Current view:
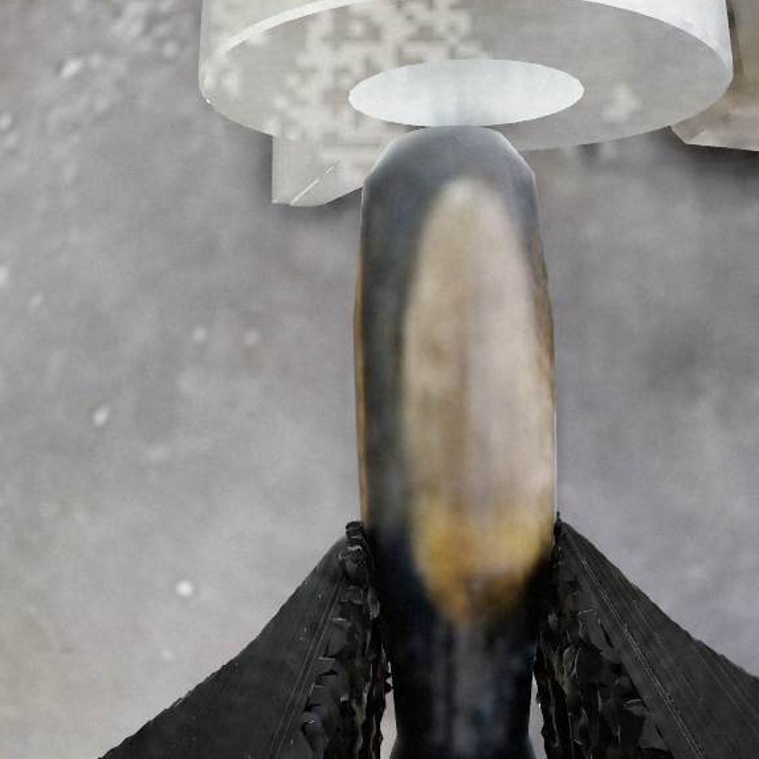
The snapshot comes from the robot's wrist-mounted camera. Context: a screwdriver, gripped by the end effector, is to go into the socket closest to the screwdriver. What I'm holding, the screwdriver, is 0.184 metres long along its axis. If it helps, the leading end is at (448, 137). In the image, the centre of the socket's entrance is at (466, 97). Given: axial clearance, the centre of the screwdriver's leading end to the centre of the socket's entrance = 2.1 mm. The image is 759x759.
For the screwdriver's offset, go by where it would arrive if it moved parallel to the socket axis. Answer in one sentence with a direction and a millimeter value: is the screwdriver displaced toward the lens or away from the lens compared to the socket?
It is displaced 10.4 mm away from the lens.
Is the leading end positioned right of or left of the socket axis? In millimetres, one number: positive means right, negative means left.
-2.3
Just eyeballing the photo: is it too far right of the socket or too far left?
It's too far left.
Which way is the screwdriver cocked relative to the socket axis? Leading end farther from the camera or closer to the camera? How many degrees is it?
Farther, 6°
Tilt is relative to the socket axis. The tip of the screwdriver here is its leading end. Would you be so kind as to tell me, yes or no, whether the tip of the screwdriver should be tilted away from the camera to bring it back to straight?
No
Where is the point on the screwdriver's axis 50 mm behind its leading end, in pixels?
(457, 546)
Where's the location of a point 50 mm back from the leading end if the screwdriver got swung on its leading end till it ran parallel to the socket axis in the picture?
(453, 536)
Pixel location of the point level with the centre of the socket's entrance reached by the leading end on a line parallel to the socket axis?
(447, 121)
